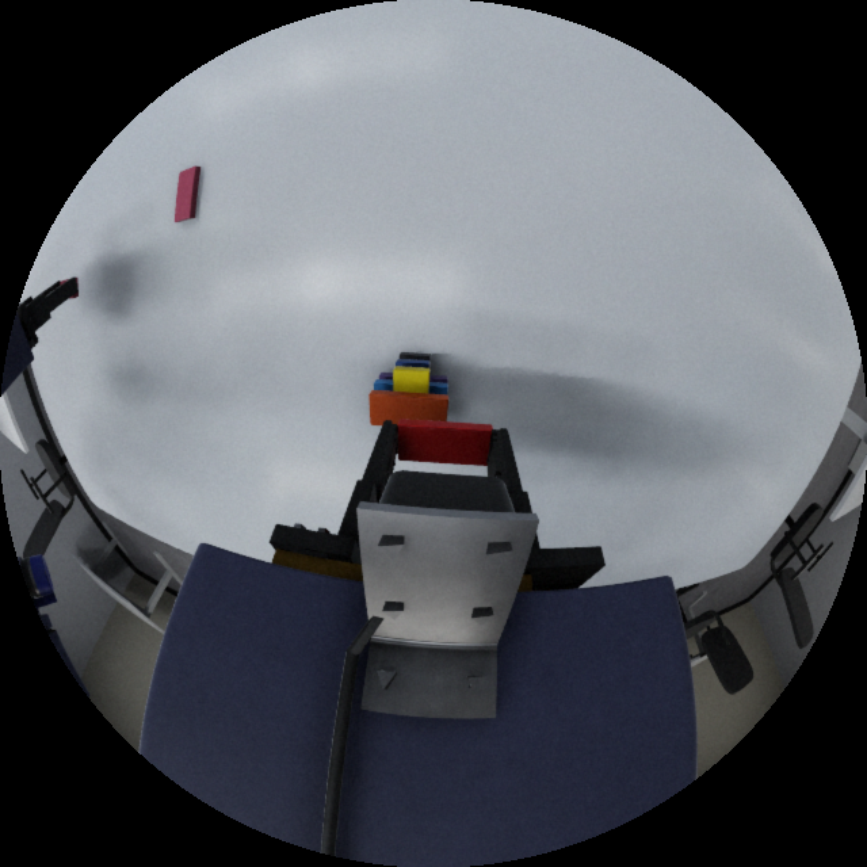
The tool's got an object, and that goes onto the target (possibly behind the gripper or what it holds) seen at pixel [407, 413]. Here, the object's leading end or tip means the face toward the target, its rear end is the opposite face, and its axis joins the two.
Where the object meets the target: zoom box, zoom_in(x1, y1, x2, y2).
zoom_in(280, 290, 550, 560)
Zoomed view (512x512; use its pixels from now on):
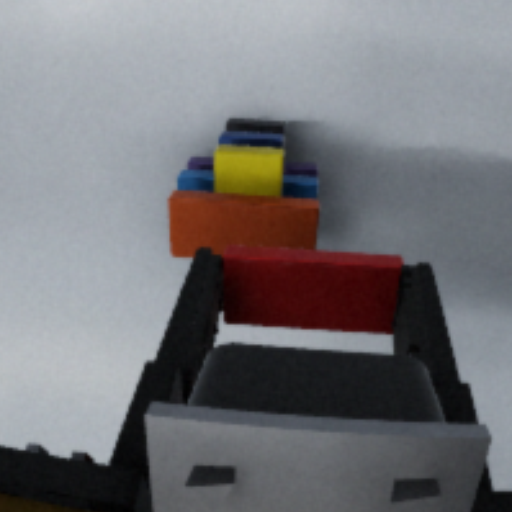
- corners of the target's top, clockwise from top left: (166, 197), (320, 208), (314, 269), (169, 258)
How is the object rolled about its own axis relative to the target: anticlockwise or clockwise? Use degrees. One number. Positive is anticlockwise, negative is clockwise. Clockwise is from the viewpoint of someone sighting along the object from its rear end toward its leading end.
1
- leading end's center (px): (312, 283)
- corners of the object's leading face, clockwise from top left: (225, 243), (403, 254), (392, 320), (227, 309)
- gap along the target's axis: 23.8 mm
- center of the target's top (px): (241, 234)
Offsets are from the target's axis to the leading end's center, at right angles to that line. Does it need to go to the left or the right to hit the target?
left
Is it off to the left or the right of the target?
right
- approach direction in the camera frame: [0.05, -0.53, 0.85]
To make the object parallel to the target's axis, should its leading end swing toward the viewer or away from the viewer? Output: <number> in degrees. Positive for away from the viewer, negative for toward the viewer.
-1
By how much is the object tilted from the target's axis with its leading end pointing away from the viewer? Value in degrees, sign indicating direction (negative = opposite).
1
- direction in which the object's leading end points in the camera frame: [0.06, -0.51, 0.86]
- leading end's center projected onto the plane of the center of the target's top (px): (313, 237)
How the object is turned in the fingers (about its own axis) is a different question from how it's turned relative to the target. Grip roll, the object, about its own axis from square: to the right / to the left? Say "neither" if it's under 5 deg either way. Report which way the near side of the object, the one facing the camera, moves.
neither
